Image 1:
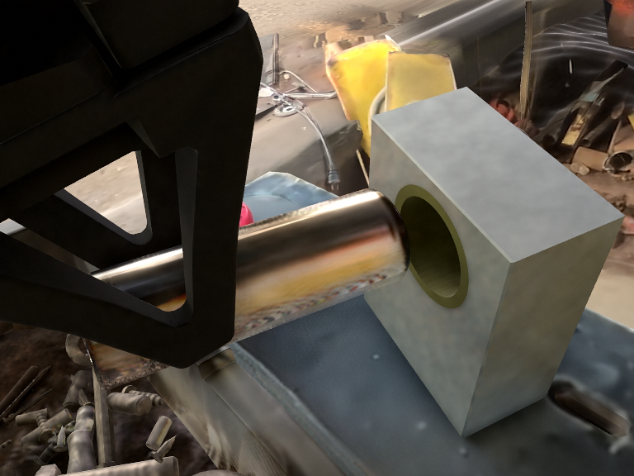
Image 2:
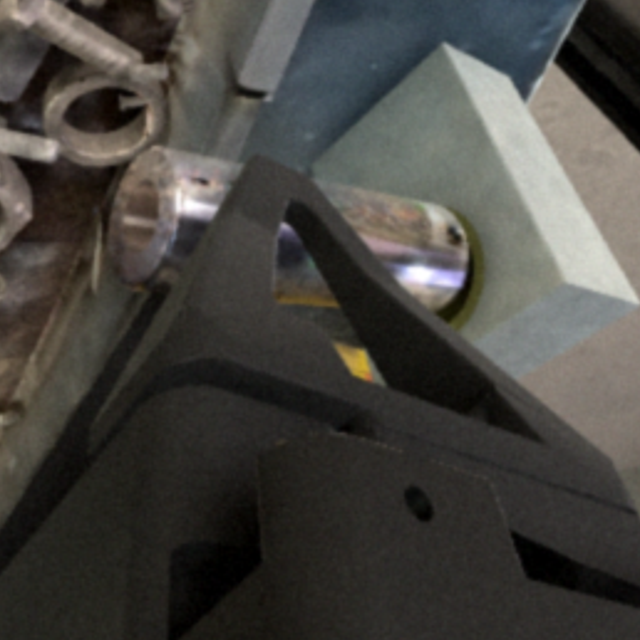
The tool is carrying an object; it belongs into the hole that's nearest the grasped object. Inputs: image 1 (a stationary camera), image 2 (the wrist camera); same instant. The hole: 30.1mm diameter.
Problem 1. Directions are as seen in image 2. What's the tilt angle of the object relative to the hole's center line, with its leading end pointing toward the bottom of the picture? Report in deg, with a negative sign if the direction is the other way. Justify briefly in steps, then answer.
Leading end at x=427, y=257
50 mm back along its center line: x=271, y=237
If it were straight, that would be at x=274, y=214
The difference has a component of 23.0 px toward the bottom of the picture
At about 4.71 px/mm, that's 23.0 / 4.71 = 4.9 mm
Its back end leans asin(4.9 / 50) = 6° that way, so its leading end points toward the top of the picture
Answer: -6

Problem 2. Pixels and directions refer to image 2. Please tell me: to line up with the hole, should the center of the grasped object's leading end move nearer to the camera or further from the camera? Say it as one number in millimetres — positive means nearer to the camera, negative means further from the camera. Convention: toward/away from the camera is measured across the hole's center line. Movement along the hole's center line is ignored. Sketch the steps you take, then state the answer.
Image 2: leading end at x=427, y=257, hole at x=428, y=272
Image 1: leading end at x=383, y=234, hole at x=428, y=247
Let g be the gap along the axis, d the offset away from image 2's camera, and s the offset downward in image 2
s ≈ -3.7 mm
In image 2 it looks 0.9 mm out along the axis: 0.67 g + 0.74 d + 0.01 s = 0.9
In image 1 it looks -7.9 mm across the axis (down is positive): 1.0 d + 0.08 s = -7.9
Solving: g = 9.8 mm, d = -7.6 mm
Answer: -7.6

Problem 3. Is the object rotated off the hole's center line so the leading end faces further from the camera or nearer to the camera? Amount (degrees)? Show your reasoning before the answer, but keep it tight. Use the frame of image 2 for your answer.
Leading end at x=427, y=257
50 mm back along its center line: x=271, y=237
If it were straight, that would be at x=274, y=214
The difference has a component of 2.3 px nearer to the camera
At about 2.73 px/mm, that's 2.3 / 2.73 = 0.8 mm
Its back end leans asin(0.8 / 50) = 1° that way, so its leading end points further from the camera
Answer: Further, 1 degree
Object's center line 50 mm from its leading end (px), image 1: x=216, y=293
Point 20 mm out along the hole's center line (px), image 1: x=365, y=271
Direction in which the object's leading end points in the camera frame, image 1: [0.87, -0.30, 0.39]
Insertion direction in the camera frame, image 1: [0.90, -0.33, 0.29]
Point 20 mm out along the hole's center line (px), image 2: x=376, y=259
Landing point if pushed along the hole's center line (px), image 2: x=453, y=264
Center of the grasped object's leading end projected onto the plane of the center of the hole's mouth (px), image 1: x=413, y=222
